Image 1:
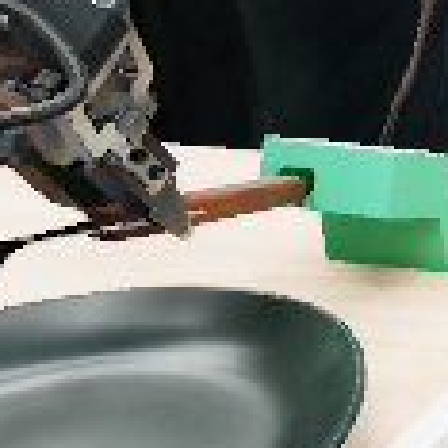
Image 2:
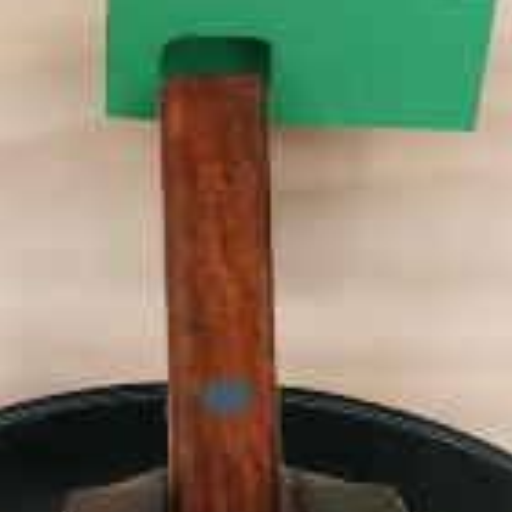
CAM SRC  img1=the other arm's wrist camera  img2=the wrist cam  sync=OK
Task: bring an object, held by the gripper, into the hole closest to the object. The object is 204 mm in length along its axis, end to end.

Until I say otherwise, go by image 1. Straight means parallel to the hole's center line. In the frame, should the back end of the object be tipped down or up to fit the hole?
up
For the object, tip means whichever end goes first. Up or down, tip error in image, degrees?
Up 8°
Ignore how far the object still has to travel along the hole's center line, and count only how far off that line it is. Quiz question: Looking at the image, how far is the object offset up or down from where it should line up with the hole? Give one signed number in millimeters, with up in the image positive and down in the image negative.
-3.4 mm
